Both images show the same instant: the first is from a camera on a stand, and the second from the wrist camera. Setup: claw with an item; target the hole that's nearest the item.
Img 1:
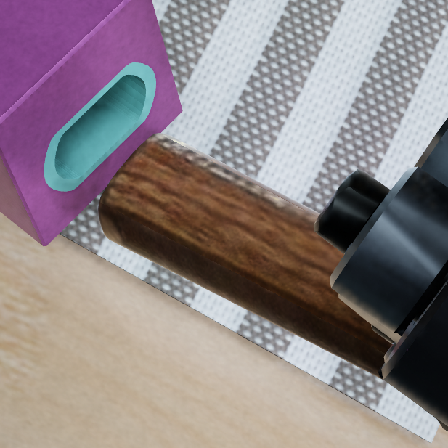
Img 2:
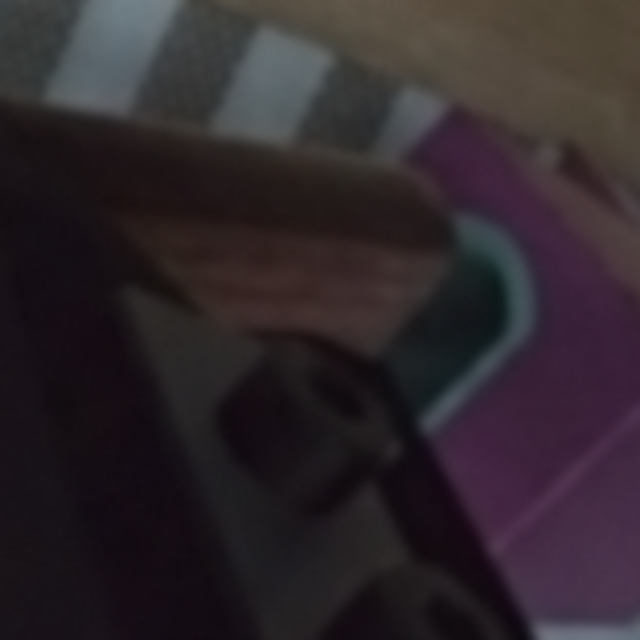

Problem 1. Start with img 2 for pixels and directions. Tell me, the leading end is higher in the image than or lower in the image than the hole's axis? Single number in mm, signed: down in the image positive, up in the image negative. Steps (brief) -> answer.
Leading end at (379, 267), hole at (416, 335)
Gap along the axis ≈ 8.9 mm
Pushed straight in, it lands at (424, 287)
Its miss has a component of 47.3 px up in the image
Scale that way ≈ 10.62 px/mm
Offset = 47.3 / 10.62 = 4.5 mm
Answer: -4.5
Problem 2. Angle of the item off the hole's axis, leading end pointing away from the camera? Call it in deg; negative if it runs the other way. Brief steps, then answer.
Leading end at (379, 267)
30 mm back along its center line: (184, 241)
If it were straight, that would be at (183, 178)
The difference has a component of 21.3 px closer to the camera
At about 10.47 px/mm, that's 21.3 / 10.47 = 2.0 mm
Its back end leans asin(2.0 / 30) = 4° that way, so its leading end points farther from the camera
Answer: 4
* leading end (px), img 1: (128, 181)
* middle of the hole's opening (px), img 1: (101, 127)
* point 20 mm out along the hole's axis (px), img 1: (191, 193)
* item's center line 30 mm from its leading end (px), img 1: (278, 259)
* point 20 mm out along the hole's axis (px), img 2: (305, 291)
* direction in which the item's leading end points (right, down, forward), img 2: [0.52, 0.08, 0.85]
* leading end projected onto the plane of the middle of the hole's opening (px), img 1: (89, 152)
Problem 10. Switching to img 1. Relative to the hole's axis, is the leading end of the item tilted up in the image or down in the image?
down
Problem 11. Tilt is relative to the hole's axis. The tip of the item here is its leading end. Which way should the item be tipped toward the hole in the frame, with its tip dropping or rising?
rising
